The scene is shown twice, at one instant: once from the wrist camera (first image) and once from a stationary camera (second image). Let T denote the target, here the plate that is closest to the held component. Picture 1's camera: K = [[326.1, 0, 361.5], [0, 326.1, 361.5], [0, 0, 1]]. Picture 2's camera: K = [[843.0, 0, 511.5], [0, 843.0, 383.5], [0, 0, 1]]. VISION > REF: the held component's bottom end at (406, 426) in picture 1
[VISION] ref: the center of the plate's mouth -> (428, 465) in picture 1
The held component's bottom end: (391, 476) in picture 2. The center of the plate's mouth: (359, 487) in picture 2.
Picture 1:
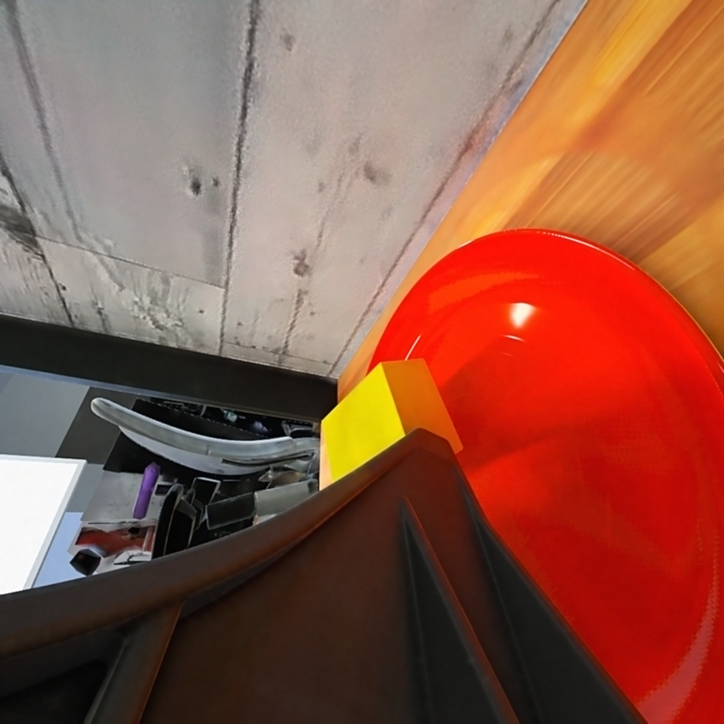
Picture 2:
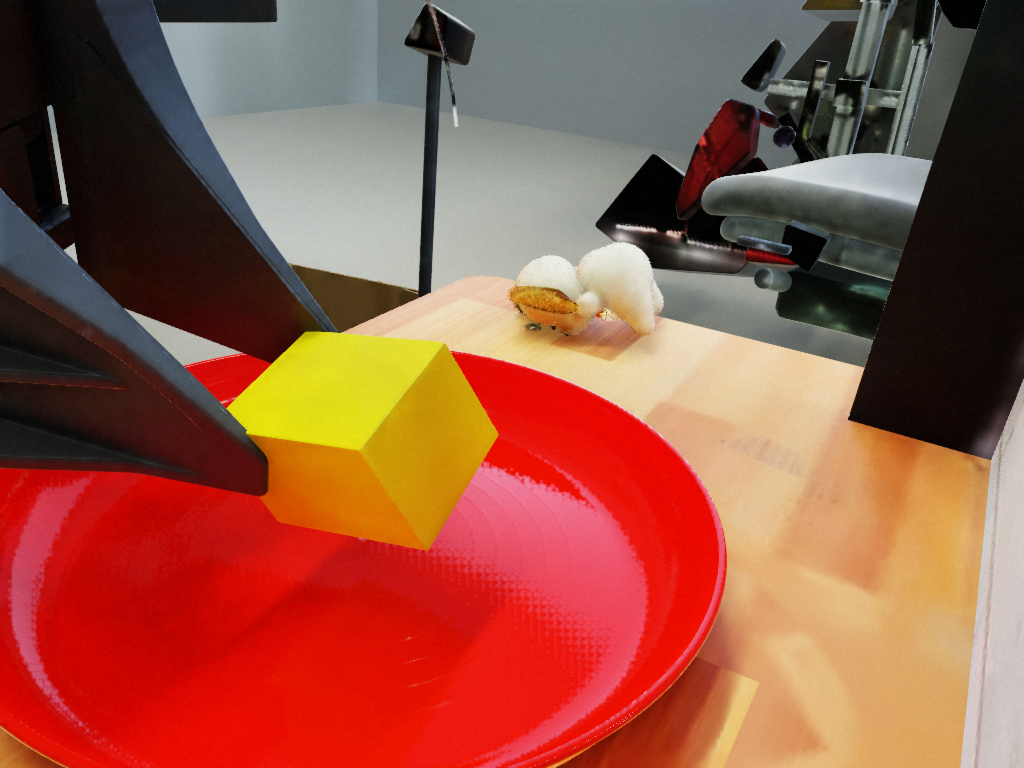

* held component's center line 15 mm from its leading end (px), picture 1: (378, 422)
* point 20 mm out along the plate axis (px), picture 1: (383, 462)
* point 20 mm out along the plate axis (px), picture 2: (359, 417)
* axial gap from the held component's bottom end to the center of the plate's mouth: 11 mm
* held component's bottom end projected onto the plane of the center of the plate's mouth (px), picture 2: (391, 514)
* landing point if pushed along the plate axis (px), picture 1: (429, 429)

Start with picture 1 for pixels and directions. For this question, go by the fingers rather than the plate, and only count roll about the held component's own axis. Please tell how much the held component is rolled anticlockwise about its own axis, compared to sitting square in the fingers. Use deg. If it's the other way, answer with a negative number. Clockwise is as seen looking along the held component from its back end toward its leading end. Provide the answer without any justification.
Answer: -6

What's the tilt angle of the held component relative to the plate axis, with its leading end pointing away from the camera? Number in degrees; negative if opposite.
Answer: +15

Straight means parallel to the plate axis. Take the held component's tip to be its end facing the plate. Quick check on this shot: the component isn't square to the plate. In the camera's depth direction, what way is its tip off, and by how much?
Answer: Away from the camera, 15°

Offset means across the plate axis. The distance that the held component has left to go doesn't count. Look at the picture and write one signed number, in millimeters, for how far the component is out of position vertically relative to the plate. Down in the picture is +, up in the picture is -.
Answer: -14 mm

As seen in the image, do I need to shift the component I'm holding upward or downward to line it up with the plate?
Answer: downward

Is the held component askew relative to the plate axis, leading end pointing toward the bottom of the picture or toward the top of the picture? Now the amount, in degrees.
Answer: 1° up

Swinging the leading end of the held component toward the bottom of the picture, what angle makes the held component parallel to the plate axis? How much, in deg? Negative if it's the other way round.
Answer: +1

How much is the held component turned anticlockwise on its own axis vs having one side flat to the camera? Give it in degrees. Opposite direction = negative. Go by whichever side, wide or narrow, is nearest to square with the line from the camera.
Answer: +34

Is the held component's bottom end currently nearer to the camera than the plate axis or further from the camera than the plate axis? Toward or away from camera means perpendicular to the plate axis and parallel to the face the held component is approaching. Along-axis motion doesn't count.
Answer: further

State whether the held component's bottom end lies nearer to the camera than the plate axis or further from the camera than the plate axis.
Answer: further

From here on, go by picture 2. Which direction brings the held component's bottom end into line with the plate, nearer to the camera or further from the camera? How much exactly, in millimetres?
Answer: 12 mm further

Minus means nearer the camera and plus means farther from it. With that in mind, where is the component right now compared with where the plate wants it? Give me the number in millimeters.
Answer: -12 mm

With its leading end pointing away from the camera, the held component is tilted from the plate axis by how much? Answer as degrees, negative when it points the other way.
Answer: +7

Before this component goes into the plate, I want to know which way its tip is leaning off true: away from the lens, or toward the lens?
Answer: Away from the lens
